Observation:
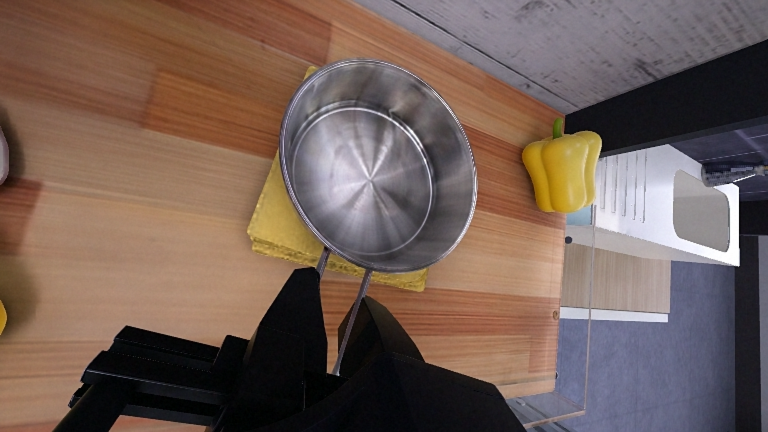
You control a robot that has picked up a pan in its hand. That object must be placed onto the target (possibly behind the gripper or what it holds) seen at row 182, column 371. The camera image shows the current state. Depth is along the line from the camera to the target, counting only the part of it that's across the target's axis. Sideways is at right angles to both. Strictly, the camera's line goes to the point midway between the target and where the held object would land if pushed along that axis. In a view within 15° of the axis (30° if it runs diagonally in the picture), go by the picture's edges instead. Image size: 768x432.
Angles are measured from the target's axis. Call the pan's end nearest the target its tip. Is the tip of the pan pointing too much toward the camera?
Yes

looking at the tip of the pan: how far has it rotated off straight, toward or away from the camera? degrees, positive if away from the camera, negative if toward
-6°

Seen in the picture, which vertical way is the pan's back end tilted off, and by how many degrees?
Up, 5°

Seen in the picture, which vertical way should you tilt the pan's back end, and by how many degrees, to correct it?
Down, 5°

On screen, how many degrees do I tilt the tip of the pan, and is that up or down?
5°, up

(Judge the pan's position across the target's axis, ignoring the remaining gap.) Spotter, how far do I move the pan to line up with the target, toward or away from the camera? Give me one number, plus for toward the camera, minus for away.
-3.6 mm

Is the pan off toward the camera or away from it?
toward

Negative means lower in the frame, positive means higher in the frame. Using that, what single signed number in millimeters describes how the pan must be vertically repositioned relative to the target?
-1.7 mm

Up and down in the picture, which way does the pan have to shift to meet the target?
Down

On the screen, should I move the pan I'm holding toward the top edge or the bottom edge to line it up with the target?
bottom
